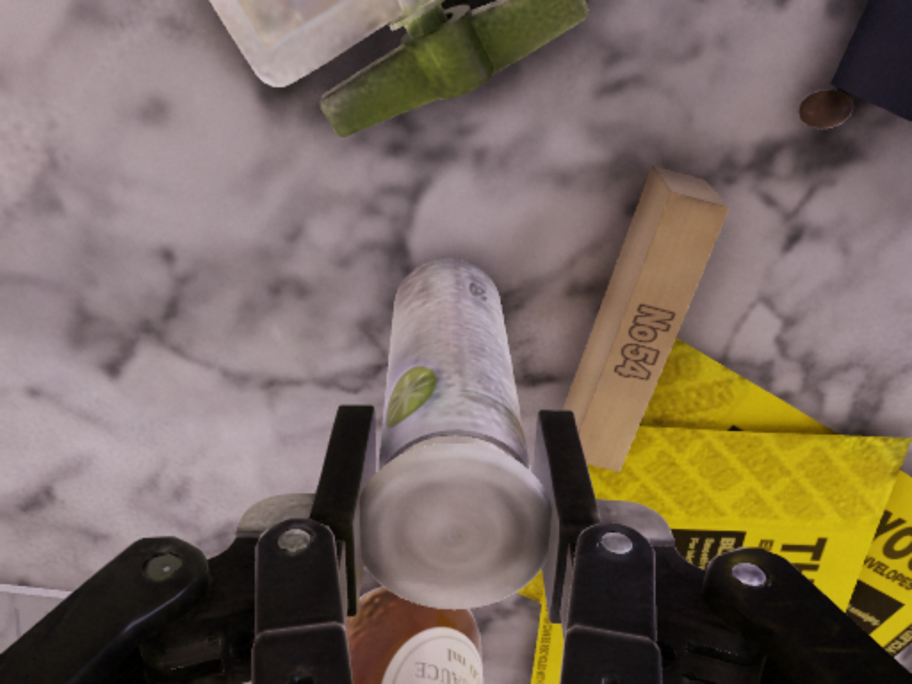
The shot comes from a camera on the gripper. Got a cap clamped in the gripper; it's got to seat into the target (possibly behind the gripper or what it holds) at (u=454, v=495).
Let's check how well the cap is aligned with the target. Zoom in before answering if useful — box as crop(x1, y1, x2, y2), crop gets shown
crop(300, 360, 540, 600)
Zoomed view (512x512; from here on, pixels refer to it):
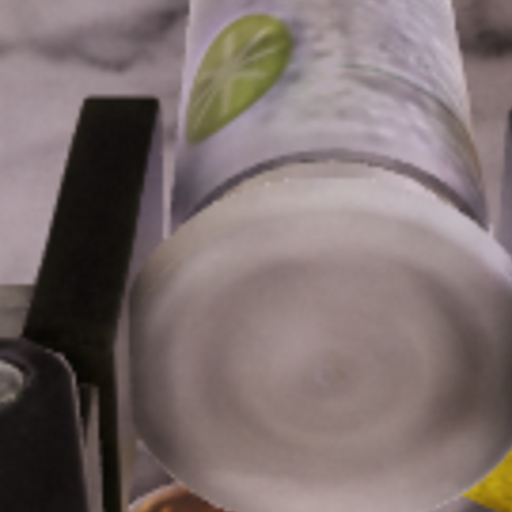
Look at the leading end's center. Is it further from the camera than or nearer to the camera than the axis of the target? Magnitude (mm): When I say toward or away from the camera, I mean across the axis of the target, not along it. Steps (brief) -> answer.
Leading end at [329, 293], target at [331, 288]
Gap along the axis ≈ 2.7 mm
Pushed straight in, it lands at [328, 274]
Its miss has a component of 14.0 px nearer to the camera
Scale that way ≈ 9.02 px/mm
Offset = 14.0 / 9.02 = 1.6 mm
Answer: Nearer, 1.6 mm
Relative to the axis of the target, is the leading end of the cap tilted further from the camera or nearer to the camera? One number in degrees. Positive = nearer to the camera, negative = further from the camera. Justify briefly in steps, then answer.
Leading end at [329, 293]
10 mm back along its center line: [329, 368]
If it were straight, that would be at [332, 371]
The difference has a component of 2.5 px nearer to the camera
At about 9.46 px/mm, that's 2.5 / 9.46 = 0.3 mm
Its rear end leans asin(0.3 / 10) = 2° that way, so its leading end points further from the camera
Answer: -2
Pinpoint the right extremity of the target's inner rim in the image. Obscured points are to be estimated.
[489, 282]
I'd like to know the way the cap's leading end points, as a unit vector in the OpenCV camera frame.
[0.00, -0.45, 0.89]
